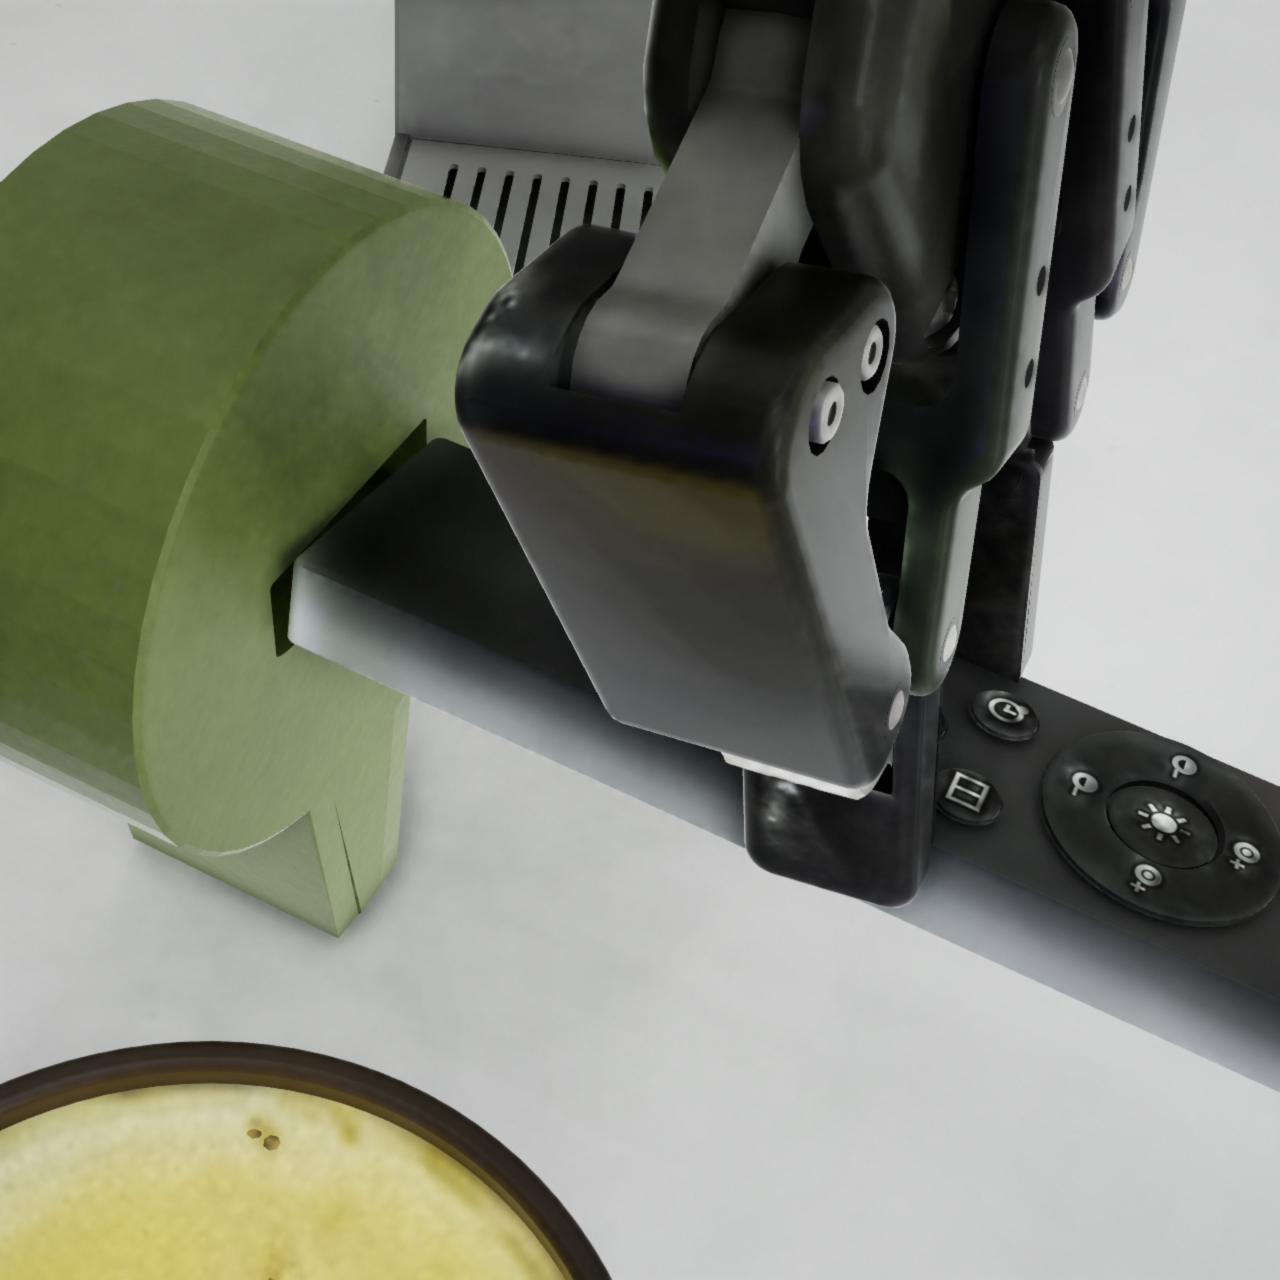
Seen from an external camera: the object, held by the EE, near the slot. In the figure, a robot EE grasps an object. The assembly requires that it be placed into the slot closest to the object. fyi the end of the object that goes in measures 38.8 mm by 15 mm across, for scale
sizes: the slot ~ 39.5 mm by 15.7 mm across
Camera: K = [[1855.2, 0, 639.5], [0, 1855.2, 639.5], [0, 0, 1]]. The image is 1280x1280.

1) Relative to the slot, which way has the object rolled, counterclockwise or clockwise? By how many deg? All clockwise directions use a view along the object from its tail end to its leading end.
clockwise, 10 degrees

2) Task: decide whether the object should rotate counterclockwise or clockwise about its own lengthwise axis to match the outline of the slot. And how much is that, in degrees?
counterclockwise, 10 degrees

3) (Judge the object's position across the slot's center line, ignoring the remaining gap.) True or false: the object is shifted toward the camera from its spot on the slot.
True

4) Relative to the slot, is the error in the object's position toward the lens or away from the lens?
Toward the lens

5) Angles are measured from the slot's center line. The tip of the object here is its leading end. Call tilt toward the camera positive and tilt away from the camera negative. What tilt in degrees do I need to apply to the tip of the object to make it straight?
-2°

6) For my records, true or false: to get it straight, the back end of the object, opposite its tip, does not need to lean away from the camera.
True

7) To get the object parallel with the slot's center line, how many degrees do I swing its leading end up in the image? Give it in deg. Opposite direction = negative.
-1

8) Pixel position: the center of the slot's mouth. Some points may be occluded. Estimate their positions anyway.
(353, 538)

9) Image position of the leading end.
(362, 536)

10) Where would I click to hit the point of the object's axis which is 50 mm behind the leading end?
(686, 679)

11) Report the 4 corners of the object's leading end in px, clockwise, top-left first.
(289, 561), (436, 432), (424, 515), (281, 649)

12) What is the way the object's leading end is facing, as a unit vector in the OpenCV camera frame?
[-0.90, -0.39, 0.21]

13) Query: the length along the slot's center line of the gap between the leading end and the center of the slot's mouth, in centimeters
0.18 cm

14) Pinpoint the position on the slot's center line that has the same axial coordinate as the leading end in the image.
(364, 543)

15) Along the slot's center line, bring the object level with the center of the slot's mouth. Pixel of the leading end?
(351, 532)

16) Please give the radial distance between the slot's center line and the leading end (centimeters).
0.18 cm
